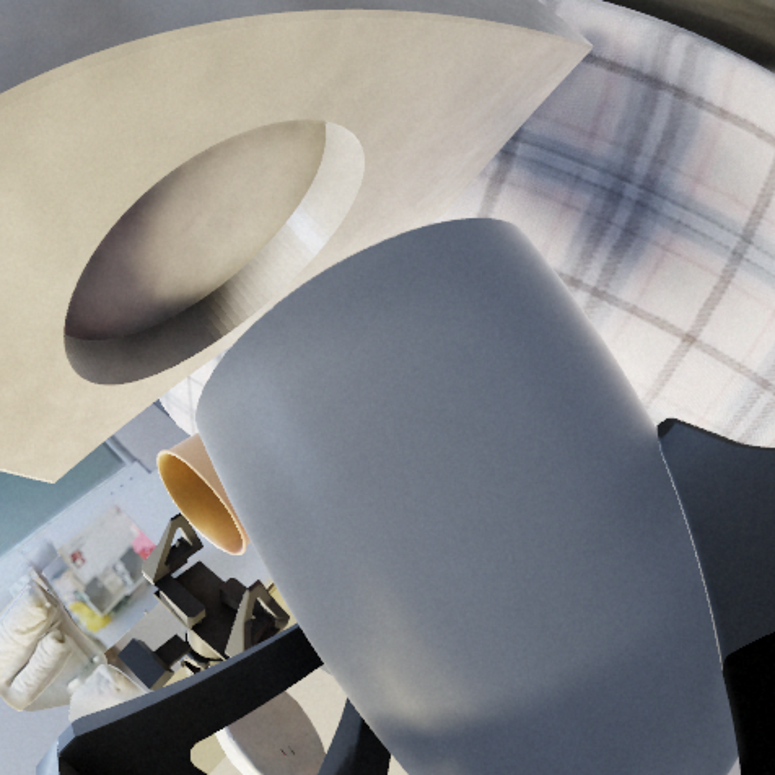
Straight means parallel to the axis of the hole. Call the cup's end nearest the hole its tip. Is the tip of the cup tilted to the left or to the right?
The tip is tilted to the right.
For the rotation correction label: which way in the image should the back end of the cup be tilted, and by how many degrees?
Right, 10°
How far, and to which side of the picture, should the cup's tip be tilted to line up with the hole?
10° to the left
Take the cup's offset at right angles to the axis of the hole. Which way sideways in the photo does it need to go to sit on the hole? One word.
left
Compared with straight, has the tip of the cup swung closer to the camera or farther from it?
farther
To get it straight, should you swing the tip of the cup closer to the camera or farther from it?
closer
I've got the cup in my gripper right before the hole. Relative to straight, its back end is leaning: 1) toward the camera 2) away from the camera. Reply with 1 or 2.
1
